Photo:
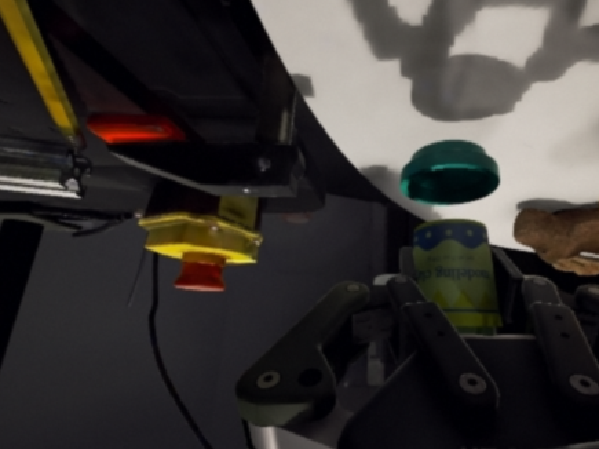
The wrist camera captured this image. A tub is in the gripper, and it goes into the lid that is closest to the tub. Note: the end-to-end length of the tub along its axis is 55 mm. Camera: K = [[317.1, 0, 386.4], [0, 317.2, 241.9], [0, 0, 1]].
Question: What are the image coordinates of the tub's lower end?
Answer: [449, 229]

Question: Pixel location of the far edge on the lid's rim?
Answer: [449, 203]

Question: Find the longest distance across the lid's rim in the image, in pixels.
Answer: 85

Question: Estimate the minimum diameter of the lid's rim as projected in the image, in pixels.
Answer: 34

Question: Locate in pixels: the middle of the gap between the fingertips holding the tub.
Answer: [448, 262]

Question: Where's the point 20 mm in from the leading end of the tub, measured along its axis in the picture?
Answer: [451, 266]

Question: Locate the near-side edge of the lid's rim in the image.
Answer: [448, 168]

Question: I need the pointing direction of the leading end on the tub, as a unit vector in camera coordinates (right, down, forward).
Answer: [0.01, -0.97, 0.25]

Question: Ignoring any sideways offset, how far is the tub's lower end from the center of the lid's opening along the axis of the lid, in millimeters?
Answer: 20.7 mm

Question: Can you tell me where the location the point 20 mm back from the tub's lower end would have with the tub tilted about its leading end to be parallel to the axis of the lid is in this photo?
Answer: [450, 266]

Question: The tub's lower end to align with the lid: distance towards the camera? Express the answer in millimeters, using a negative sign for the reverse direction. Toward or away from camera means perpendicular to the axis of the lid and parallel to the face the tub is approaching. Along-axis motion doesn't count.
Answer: +5.9

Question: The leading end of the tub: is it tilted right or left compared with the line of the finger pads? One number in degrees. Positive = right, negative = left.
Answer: -0.3
